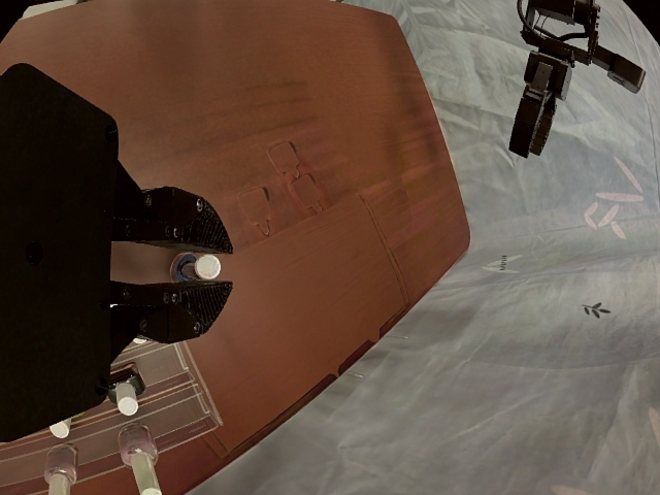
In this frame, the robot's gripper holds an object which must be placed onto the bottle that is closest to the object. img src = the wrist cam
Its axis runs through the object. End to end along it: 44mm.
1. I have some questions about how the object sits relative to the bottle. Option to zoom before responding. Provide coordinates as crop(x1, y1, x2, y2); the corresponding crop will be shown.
crop(140, 180, 250, 290)
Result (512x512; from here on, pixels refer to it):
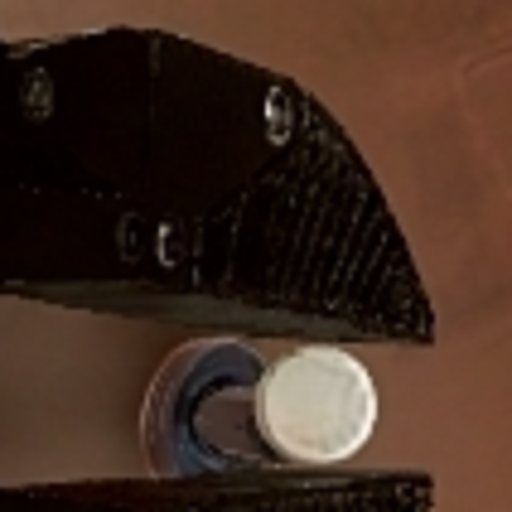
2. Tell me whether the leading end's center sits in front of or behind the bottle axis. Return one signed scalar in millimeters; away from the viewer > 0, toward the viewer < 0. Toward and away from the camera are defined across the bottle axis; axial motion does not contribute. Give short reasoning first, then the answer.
Leading end at x=309, y=405, bottle at x=281, y=426
Gap along the axis ≈ 24.9 mm
Pushed straight on, it lands at x=268, y=403
Its miss has a component of 14.5 px toward the viewer
Scale that way ≈ 5.52 px/mm
Offset = 14.5 / 5.52 = 2.6 mm
Answer: -2.6
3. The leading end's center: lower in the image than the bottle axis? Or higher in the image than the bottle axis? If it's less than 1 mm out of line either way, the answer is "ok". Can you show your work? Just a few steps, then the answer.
Leading end at x=309, y=405, bottle at x=281, y=426
Gap along the axis ≈ 24.9 mm
Pushed straight on, it lands at x=268, y=403
Its miss has a component of 22.1 px toward the top of the picture
Scale that way ≈ 5.88 px/mm
Offset = 22.1 / 5.88 = 3.8 mm
Answer: Higher
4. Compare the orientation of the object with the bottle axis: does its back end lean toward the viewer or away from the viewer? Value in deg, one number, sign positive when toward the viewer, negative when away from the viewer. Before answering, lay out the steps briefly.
Leading end at x=309, y=405
30 mm back along its center line: x=315, y=405
If it were straight, that would be at x=370, y=409
The difference has a component of 53.5 px toward the viewer
At about 6.92 px/mm, that's 53.5 / 6.92 = 7.7 mm
Its back end leans asin(7.7 / 30) = 15° that way, so its leading end points away from the viewer
Answer: 15
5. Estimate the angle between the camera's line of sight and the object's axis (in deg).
2°
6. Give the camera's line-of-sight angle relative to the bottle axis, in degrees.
15°
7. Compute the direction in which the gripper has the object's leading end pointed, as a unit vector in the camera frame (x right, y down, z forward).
[-0.42, 0.06, 0.91]
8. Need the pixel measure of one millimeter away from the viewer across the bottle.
5.5
